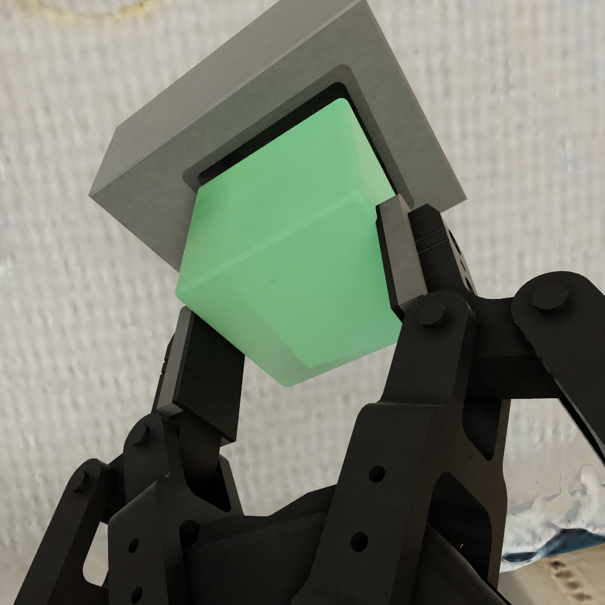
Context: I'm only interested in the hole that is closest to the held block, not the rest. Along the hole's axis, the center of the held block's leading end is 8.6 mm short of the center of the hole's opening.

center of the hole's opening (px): [308, 189]
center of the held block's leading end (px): [310, 203]
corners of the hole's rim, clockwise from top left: [193, 177], [339, 79], [413, 201], [284, 271]
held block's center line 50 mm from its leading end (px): [313, 309]
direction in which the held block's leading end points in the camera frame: [-0.01, -0.71, 0.70]
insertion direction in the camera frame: [-0.06, -0.71, 0.70]
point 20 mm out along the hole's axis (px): [312, 224]
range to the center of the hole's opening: 18.3 cm
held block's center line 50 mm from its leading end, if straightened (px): [323, 309]
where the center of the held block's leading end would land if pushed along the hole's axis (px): [308, 189]
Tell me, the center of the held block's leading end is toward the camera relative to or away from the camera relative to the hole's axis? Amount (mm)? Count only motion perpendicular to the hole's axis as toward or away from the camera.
0 mm
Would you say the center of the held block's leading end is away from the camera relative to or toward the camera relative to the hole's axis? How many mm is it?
0 mm
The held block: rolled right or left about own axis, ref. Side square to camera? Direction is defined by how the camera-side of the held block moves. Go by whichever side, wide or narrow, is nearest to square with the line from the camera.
left
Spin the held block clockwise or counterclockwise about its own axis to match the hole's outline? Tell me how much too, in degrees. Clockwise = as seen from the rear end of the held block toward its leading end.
0°
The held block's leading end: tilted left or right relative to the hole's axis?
right
